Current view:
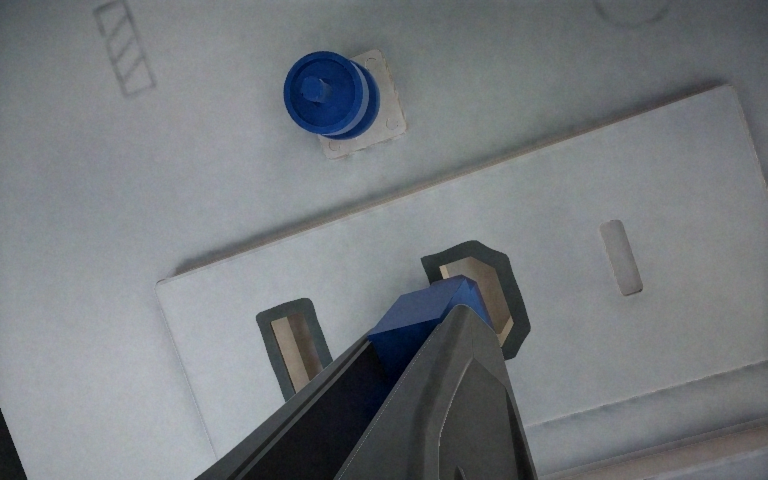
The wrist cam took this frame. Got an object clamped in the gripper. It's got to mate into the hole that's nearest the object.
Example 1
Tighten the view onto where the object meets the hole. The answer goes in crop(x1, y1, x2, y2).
crop(410, 210, 580, 380)
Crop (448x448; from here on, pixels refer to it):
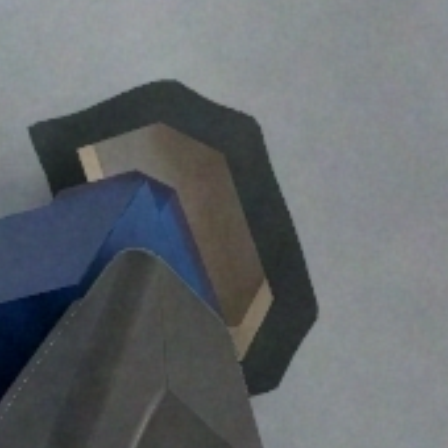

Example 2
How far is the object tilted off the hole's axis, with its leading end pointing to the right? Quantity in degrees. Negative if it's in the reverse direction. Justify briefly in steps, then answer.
Leading end at (153, 285)
10 mm back along its center line: (118, 349)
If it were straight, that would be at (148, 319)
The difference has a component of 29.9 px to the left
At about 15.87 px/mm, that's 29.9 / 15.87 = 1.9 mm
Its rear end leans asin(1.9 / 10) = 11° that way, so its leading end points to the right
Final answer: 11

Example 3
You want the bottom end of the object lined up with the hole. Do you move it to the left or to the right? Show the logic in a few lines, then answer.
Leading end at (153, 285), hole at (183, 250)
Gap along the axis ≈ 7.3 mm
Pushed straight in, it lands at (157, 263)
Its miss has a component of 26.0 px to the left
Scale that way ≈ 13.98 px/mm
Offset = 26.0 / 13.98 = 1.9 mm
Final answer: right

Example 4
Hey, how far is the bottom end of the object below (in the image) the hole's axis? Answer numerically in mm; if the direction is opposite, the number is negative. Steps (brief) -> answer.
Leading end at (153, 285), hole at (183, 250)
Gap along the axis ≈ 7.3 mm
Pushed straight in, it lands at (157, 263)
Its miss has a component of 13.9 px toward the bottom of the picture
Scale that way ≈ 13.65 px/mm
Offset = 13.9 / 13.65 = 1.0 mm
Final answer: 1.0

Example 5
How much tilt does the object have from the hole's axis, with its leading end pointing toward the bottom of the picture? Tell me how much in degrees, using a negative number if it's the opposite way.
-12

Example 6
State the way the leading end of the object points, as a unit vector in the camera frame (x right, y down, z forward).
[0.33, -0.31, 0.89]

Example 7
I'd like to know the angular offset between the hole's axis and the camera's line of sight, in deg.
11°

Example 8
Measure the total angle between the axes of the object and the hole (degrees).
16°
